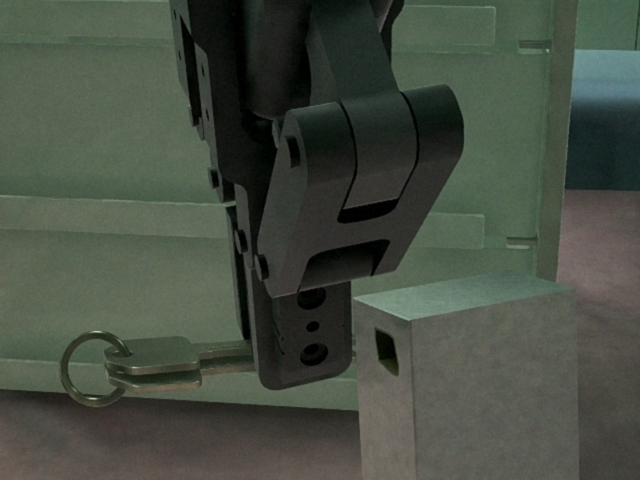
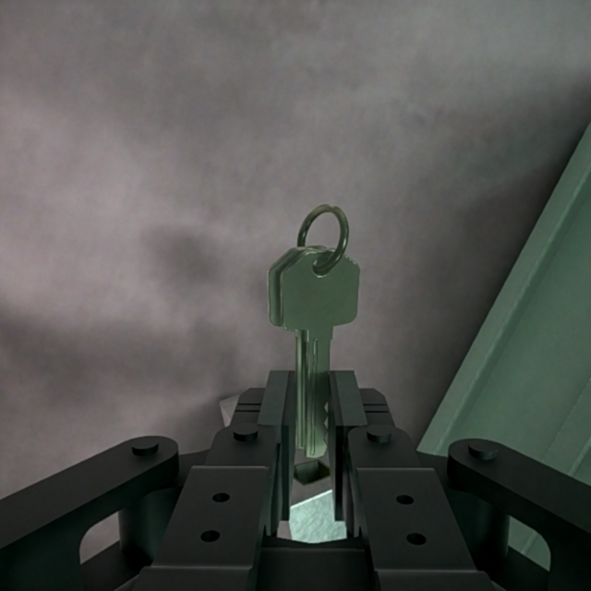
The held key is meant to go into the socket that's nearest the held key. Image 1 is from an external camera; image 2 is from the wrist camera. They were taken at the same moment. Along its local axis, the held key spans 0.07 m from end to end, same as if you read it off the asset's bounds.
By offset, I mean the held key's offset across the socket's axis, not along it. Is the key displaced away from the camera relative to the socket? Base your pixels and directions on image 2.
No
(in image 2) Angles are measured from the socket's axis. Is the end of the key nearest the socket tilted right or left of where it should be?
left
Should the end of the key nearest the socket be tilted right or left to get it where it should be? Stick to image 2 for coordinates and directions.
right
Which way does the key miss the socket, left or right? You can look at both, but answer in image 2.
right
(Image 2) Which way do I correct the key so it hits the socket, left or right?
left
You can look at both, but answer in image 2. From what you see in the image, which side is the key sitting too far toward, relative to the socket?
The right
